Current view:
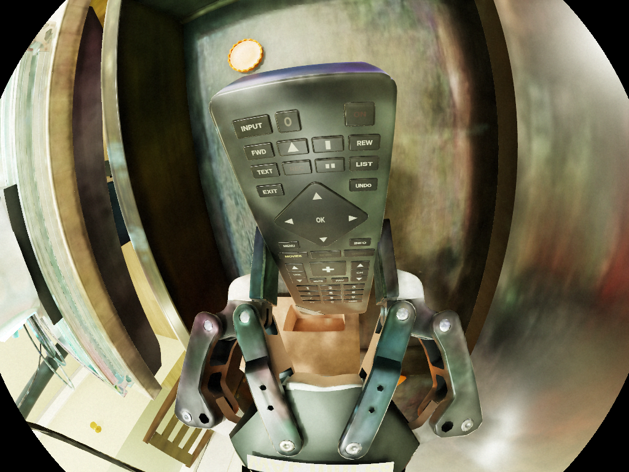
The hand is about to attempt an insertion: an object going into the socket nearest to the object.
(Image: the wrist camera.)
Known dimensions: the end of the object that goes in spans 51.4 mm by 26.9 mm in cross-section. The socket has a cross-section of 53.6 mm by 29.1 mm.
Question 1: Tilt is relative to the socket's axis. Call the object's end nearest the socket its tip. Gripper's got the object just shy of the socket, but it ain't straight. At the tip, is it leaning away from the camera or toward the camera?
Away
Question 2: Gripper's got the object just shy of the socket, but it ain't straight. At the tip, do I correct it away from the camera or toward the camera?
Toward
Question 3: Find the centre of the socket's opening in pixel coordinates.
[314, 317]
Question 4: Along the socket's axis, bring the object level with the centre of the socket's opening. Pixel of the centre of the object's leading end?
[335, 314]
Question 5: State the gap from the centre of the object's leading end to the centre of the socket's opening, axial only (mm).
24
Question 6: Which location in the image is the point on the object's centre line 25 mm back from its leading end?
[331, 286]
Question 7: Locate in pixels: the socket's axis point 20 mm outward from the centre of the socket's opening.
[310, 305]
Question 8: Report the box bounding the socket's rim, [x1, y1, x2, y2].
[283, 303, 344, 331]
